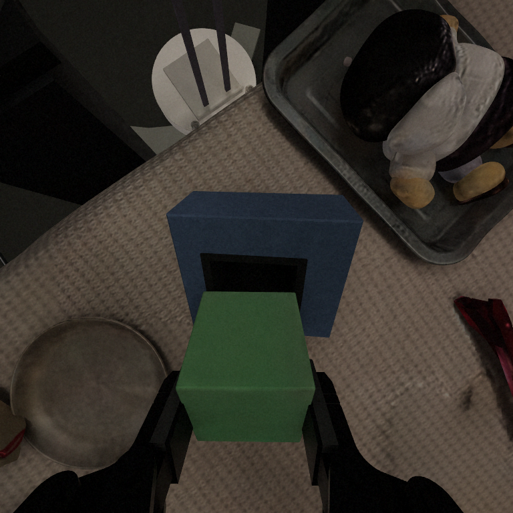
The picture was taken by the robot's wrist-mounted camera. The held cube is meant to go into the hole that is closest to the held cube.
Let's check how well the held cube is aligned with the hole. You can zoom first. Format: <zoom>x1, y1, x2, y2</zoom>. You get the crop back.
<zoom>110, 210, 390, 490</zoom>
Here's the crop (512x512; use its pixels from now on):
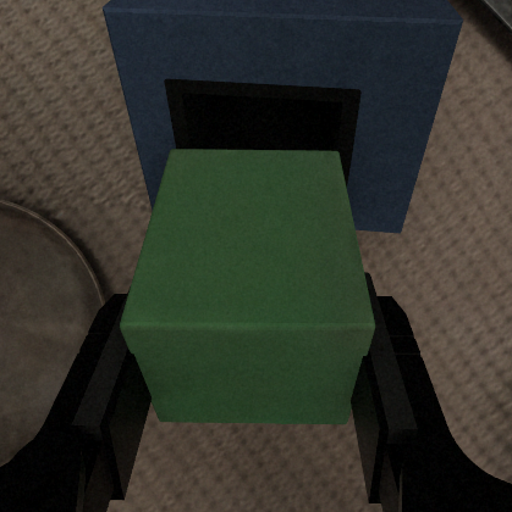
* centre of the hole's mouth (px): (262, 157)
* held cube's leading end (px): (256, 204)
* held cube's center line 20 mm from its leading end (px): (254, 260)
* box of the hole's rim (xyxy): [181, 93, 343, 211]
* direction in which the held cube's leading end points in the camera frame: [0.02, -0.55, 0.84]
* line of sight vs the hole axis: 44 degrees
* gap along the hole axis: 15.1 mm
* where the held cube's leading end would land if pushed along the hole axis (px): (261, 171)

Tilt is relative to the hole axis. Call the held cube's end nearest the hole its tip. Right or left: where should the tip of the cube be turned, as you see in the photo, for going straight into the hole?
right

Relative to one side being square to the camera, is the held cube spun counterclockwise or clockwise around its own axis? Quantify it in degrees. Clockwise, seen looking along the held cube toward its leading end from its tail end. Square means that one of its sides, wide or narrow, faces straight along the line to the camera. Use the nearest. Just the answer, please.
counterclockwise, 3 degrees

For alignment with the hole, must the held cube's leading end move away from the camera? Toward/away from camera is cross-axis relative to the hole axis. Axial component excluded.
no

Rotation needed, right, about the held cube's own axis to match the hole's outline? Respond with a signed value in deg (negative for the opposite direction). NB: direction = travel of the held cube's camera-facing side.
0
